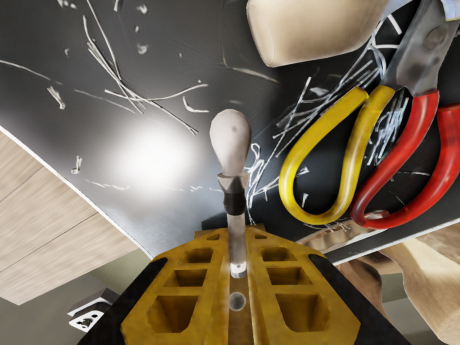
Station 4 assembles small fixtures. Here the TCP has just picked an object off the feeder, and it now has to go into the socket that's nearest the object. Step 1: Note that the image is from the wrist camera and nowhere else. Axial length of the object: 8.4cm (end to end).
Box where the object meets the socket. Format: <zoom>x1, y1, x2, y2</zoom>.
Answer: <zoom>180, 205, 320, 345</zoom>
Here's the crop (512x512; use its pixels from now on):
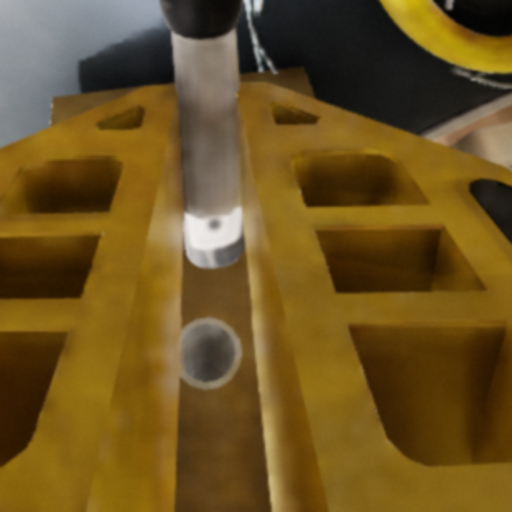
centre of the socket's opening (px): (207, 351)
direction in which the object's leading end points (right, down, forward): [0.05, 0.96, 0.28]
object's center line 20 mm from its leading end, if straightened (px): (209, 164)
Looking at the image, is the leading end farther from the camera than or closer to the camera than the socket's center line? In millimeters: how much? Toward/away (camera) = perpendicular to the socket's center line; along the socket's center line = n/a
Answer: 3.0 mm closer
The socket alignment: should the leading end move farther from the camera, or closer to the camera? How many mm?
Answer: 3.0 mm farther
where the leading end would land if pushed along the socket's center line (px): (223, 370)
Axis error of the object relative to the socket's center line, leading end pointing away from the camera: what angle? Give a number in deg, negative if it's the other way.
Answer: -11
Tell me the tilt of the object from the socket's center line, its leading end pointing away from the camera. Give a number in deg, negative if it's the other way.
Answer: -11
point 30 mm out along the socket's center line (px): (197, 243)
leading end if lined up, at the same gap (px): (197, 239)
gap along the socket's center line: 31.1 mm
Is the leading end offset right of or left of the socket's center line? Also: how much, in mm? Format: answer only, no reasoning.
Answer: 2.5 mm right
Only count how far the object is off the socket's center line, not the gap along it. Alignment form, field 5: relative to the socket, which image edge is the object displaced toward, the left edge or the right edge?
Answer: Right edge
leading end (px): (215, 257)
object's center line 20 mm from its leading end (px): (210, 142)
